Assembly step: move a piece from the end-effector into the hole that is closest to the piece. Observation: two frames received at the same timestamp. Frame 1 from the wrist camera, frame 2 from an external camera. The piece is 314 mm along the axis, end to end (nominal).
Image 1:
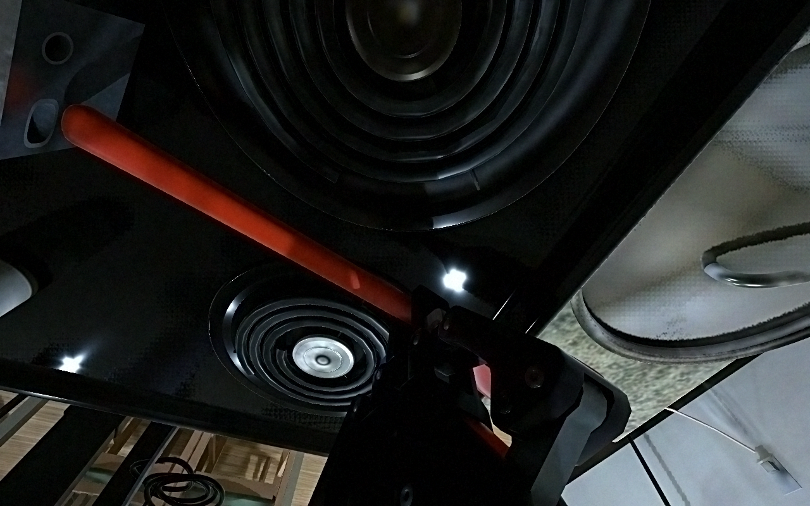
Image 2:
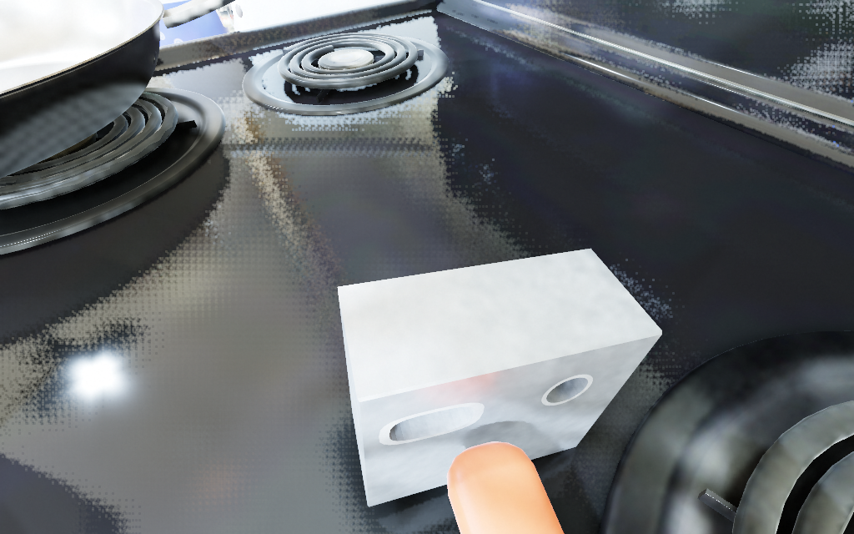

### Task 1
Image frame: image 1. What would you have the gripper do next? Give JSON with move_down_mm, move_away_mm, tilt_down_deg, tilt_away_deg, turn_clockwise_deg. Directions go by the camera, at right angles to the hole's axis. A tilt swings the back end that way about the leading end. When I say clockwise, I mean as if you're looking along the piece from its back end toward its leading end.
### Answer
{"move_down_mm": 7.1, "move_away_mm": 3.1, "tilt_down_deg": -1, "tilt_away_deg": 1, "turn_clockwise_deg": 0}
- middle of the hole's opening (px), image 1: [41, 123]
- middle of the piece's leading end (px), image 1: [67, 116]
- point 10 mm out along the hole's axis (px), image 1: [70, 139]
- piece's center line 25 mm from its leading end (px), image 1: [133, 154]
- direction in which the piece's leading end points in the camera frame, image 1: [-0.82, -0.51, -0.28]
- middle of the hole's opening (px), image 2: [432, 424]
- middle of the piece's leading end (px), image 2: [479, 448]
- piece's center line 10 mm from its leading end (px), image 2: [500, 503]
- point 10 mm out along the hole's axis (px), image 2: [448, 475]
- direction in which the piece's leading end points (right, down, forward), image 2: [-0.28, -0.66, 0.70]
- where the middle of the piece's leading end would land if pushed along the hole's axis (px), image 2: [468, 417]
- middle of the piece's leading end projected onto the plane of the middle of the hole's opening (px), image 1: [47, 106]
